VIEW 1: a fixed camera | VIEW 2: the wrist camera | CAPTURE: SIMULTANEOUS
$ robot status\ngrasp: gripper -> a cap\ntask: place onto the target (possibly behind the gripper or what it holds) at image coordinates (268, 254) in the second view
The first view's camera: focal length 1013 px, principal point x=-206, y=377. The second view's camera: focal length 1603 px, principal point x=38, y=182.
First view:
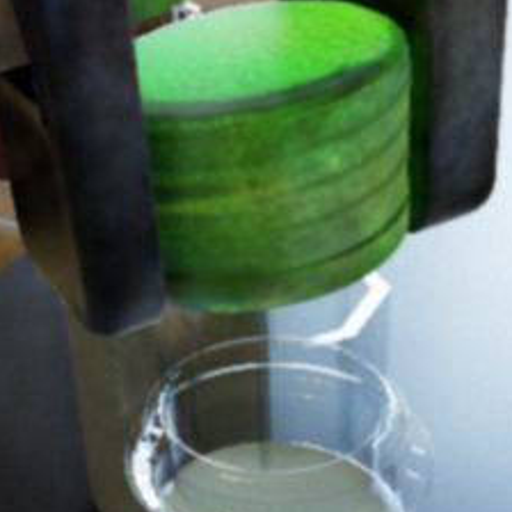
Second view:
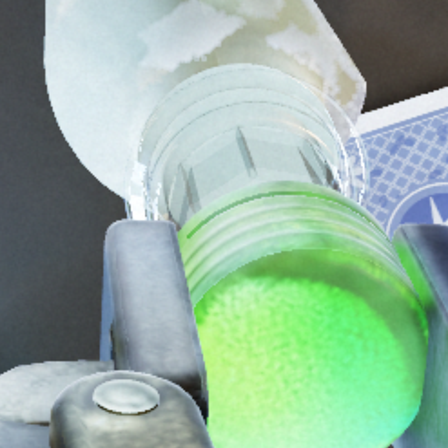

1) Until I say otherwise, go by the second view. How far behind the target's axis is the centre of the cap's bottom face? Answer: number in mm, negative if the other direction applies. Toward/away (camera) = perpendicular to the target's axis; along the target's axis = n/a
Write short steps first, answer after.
The second view: leading end at x=277, y=292, target at x=268, y=254
The first view: leading end at x=247, y=234, target at x=264, y=292
Let g be the gap along the axis, d the offset away from the second view's camera, and s the offset to the right in the second view
s ≈ -0.3 mm
In the second view it looks 4.1 mm out along the axis: 0.41 g + 0.91 d = 4.1
In the first view it looks 5.5 mm out along the axis: 0.83 g + 0.37 d - 0.42 s = 5.5
Solving: g = 5.6 mm, d = 2.0 mm
=> 2.0
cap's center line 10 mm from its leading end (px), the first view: x=240, y=137
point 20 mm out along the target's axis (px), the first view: x=257, y=95
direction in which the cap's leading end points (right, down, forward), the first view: [0.30, 0.78, 0.54]
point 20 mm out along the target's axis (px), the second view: x=294, y=335
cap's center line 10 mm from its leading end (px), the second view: x=292, y=335
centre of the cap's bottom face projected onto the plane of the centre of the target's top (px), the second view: x=270, y=271
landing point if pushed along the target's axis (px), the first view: x=249, y=283
